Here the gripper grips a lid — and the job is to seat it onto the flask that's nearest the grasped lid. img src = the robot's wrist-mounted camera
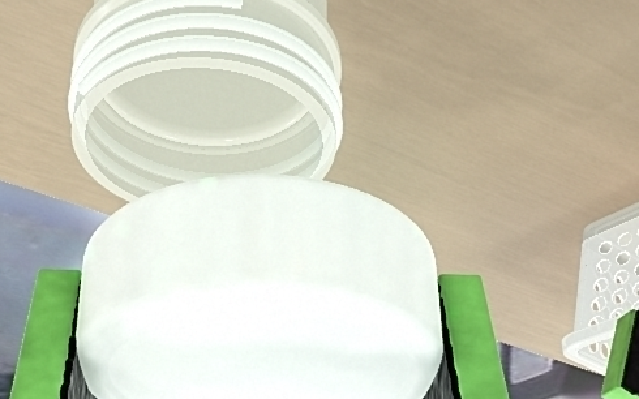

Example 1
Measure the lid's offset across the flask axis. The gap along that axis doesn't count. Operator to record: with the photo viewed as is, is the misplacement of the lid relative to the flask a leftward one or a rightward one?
Rightward
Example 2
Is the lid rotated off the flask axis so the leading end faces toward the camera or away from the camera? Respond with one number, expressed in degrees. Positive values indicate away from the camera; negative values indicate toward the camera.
1
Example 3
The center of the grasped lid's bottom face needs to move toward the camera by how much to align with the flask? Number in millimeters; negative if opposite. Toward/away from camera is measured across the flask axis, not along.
-2.2
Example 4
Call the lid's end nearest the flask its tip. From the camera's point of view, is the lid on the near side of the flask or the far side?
The near side.
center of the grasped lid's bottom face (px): (259, 273)
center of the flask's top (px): (202, 147)
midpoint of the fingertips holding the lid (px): (258, 304)
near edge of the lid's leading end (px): (268, 169)
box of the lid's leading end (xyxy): [84, 170, 434, 346]
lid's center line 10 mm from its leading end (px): (258, 330)
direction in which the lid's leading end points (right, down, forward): [0.01, -0.88, 0.47]
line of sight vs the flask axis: 53°
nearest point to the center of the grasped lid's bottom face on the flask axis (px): (196, 277)
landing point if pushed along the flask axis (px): (260, 142)
